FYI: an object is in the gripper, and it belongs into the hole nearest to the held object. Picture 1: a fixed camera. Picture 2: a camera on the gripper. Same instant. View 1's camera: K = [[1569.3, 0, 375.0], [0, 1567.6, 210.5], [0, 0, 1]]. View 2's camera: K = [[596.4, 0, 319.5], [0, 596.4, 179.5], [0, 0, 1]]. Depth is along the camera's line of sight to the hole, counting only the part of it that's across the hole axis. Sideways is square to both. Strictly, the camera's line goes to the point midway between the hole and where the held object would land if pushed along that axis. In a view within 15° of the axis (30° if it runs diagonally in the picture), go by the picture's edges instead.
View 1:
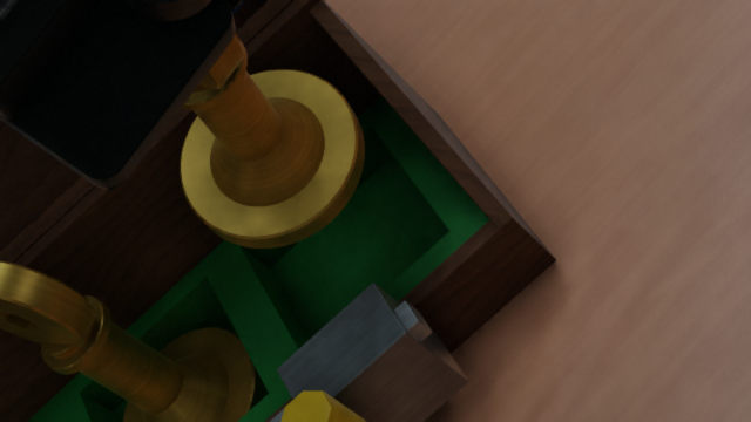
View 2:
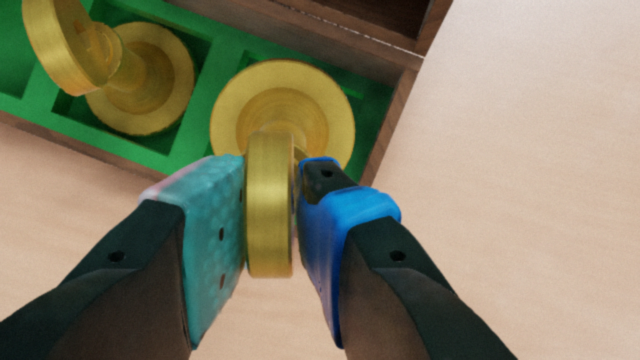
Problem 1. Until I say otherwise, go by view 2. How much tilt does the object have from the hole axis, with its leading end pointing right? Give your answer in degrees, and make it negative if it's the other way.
-3
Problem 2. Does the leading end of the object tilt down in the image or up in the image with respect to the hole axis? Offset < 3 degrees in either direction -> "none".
Up
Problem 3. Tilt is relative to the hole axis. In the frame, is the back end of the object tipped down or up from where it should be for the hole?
down
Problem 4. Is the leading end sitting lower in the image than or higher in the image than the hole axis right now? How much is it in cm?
Lower, 0.18 cm
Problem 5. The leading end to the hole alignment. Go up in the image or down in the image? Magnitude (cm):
Up, 0.18 cm
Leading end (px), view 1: (276, 163)
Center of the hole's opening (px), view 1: (339, 238)
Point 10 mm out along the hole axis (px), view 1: (314, 218)
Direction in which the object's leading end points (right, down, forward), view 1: [0.27, 0.40, 0.88]
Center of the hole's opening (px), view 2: (280, 132)
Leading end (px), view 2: (283, 128)
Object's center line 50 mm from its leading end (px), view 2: (274, 188)
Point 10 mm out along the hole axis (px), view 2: (277, 129)
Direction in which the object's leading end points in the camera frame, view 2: [-0.02, -0.33, 0.95]
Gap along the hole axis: 2.95 cm
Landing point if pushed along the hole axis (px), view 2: (292, 137)
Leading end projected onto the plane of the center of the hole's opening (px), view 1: (353, 227)
